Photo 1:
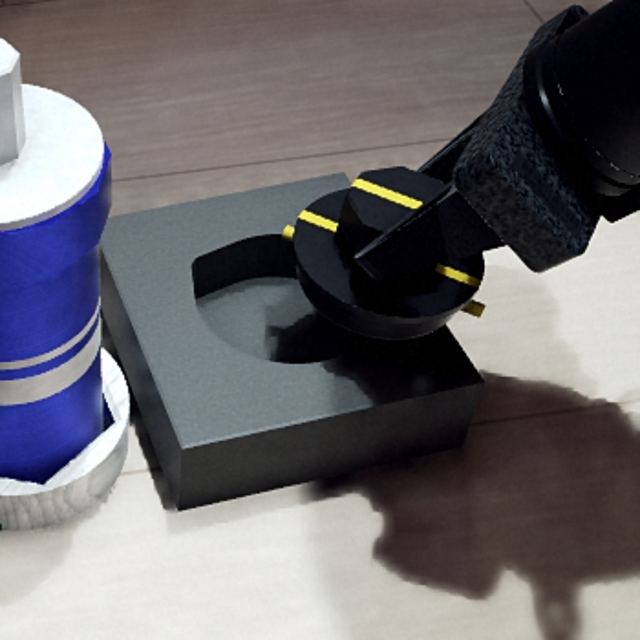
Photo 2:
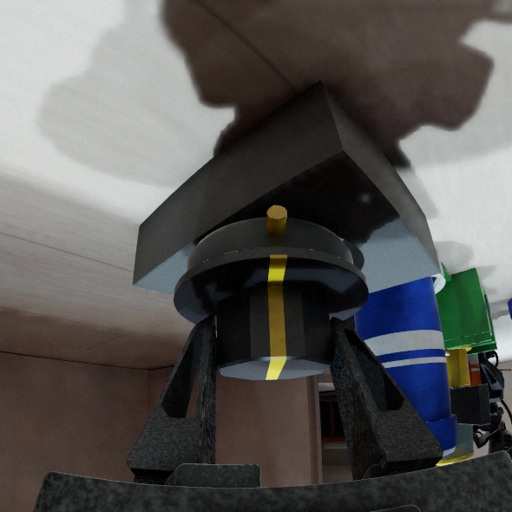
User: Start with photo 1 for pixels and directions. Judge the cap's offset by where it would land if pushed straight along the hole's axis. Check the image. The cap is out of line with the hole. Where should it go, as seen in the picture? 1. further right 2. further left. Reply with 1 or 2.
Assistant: 2
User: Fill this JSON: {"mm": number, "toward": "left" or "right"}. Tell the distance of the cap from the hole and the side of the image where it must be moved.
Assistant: {"mm": 36, "toward": "left"}
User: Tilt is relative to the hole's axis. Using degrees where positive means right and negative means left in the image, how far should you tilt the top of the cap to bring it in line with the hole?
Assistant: -4°
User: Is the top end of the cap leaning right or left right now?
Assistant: Right
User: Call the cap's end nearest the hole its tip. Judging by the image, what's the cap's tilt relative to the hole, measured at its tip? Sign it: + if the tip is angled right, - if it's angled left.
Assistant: -4°
